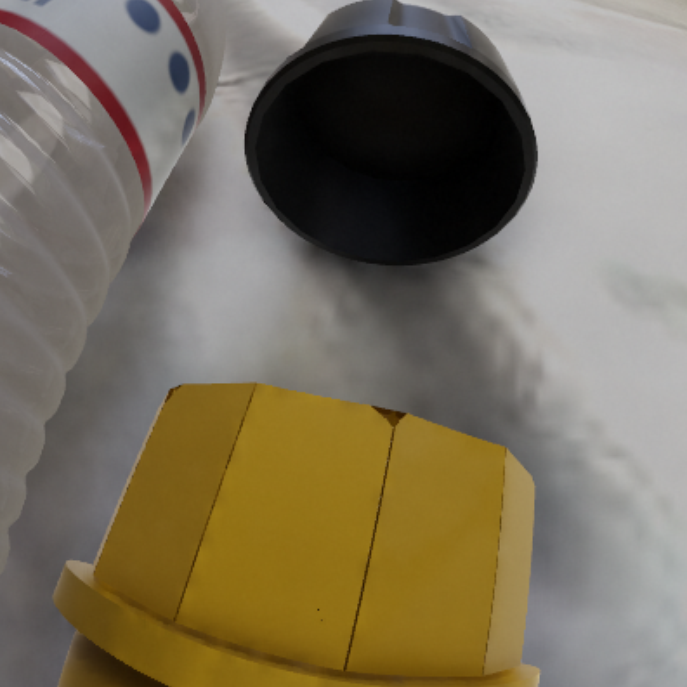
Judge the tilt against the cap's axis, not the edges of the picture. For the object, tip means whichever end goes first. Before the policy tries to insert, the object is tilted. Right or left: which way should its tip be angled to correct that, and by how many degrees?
Left, 5.1 degrees

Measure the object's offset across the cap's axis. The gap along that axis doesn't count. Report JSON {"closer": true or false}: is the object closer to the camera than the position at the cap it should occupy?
{"closer": false}

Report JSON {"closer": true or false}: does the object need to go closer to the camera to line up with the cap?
{"closer": true}

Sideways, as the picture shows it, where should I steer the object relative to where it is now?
Further right

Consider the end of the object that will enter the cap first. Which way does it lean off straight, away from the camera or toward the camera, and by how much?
Away from the camera, 2.2°

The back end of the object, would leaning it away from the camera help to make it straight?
Yes
